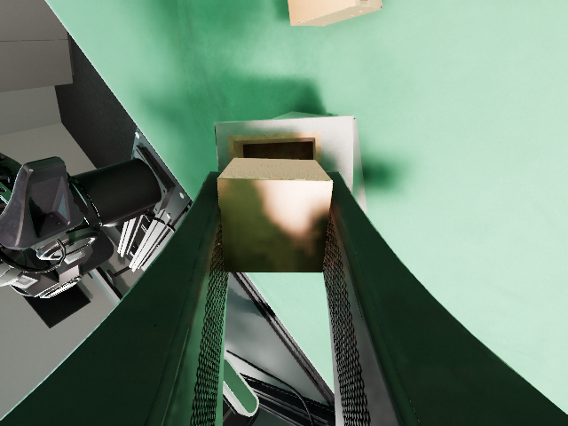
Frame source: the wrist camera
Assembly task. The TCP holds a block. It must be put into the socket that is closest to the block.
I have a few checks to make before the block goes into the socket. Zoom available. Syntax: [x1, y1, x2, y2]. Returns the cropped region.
[200, 90, 400, 290]
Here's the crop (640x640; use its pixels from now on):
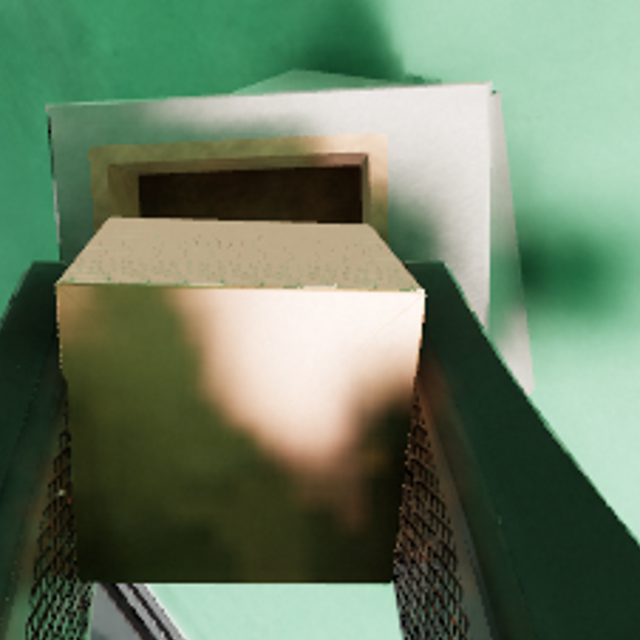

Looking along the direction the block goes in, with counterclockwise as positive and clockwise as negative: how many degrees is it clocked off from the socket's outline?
-4.4°

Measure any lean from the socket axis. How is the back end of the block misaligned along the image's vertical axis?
Tilted down

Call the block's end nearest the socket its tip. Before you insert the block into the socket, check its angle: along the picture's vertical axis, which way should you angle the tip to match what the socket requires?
Down

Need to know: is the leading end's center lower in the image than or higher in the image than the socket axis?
lower

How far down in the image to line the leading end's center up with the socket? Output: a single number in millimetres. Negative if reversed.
-6.3

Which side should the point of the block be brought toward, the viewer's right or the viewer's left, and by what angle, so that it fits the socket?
The viewer's right, 5.5°

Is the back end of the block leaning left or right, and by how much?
Right, 5.5°

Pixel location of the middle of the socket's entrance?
(242, 286)

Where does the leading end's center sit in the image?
(238, 340)

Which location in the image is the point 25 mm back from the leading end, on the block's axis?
(238, 426)

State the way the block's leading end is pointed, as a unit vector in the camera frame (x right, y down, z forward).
[-0.04, -0.39, 0.92]

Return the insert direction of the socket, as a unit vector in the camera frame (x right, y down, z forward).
[0.06, -0.19, 0.98]

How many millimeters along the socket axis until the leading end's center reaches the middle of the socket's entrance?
Can't tell exactly from nearly end-on: about 0 to 9 mm. A look from the side would help.

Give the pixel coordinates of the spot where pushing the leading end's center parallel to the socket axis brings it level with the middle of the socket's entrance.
(243, 334)

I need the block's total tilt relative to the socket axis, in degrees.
13.0°
